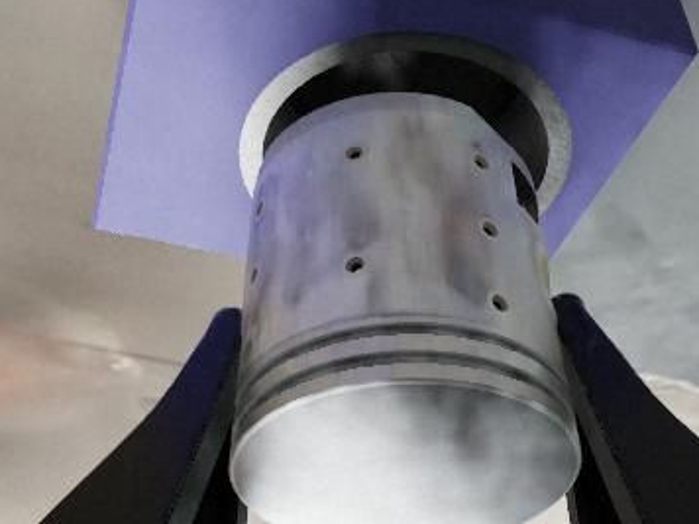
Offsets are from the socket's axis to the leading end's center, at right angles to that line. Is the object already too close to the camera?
No
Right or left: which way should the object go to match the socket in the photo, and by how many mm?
Right, 3 mm
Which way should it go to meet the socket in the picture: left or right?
Right
